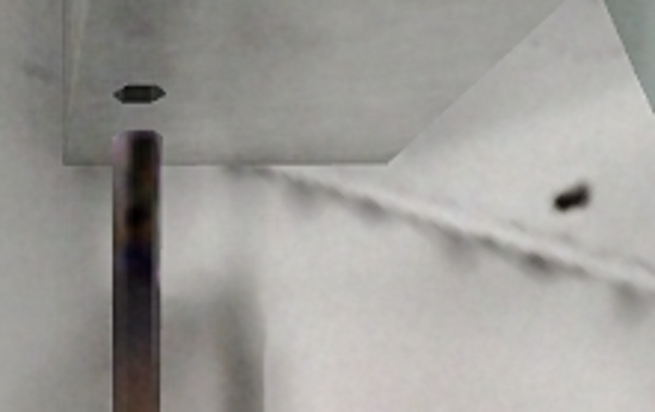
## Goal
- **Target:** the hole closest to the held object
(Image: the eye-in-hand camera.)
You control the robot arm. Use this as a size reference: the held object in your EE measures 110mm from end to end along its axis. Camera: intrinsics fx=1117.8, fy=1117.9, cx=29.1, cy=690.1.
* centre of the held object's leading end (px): (136, 136)
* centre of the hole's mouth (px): (139, 94)
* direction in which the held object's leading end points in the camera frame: [-0.02, -0.98, -0.19]
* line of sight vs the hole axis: 71 degrees
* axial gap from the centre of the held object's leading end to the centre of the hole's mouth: 5 mm
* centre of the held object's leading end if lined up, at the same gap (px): (139, 145)
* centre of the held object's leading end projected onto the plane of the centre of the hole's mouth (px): (137, 84)
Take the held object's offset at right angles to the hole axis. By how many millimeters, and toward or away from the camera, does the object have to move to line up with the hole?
3 mm away from the camera.
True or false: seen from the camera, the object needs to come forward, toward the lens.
False
